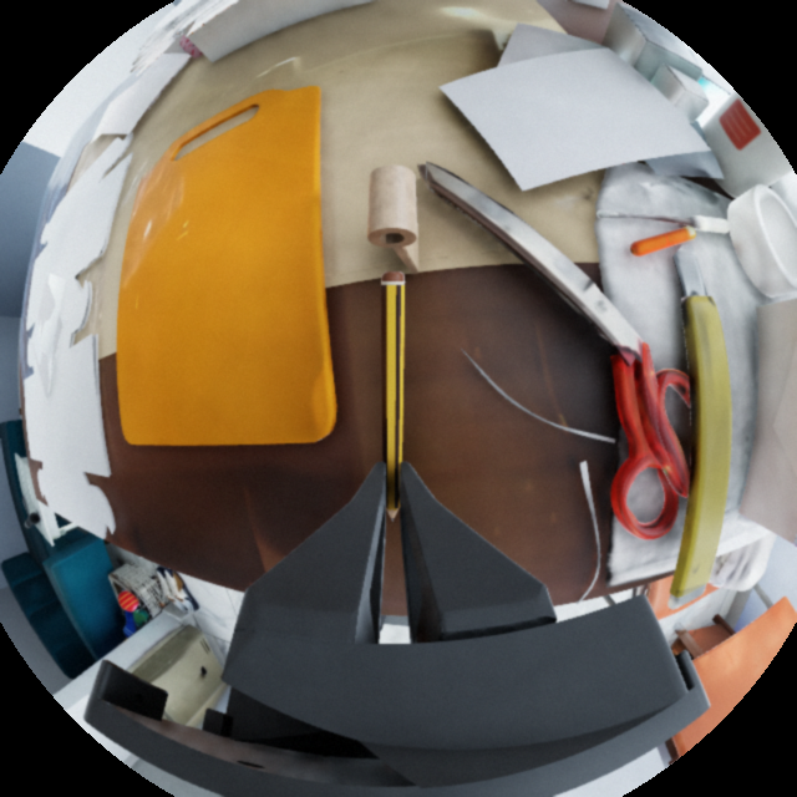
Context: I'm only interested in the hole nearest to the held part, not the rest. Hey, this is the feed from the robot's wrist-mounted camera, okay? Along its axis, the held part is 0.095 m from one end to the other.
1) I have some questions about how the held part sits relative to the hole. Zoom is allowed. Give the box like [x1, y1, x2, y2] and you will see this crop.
[260, 180, 470, 390]
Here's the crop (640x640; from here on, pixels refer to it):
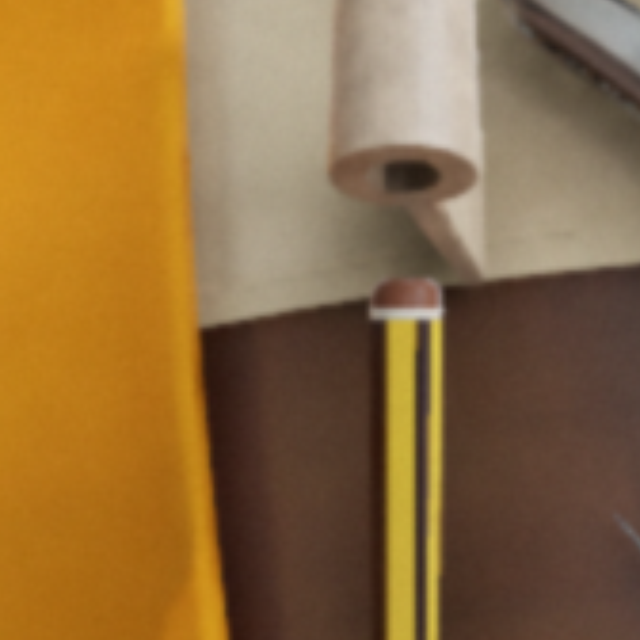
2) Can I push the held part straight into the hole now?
No. Tilt the held part's rear end 19 degrees toward the camera, pivoting on its leading end. Shift the held part 5.0 mm away from the camera. Then guide it straight in.
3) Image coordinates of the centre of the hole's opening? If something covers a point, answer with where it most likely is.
(403, 177)
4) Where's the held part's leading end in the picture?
(406, 277)
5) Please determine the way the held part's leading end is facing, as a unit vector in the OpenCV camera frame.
[0.01, -0.92, -0.39]
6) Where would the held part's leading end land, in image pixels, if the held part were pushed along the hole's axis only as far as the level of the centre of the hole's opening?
(406, 156)
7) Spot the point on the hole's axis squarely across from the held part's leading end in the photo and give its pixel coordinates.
(403, 294)
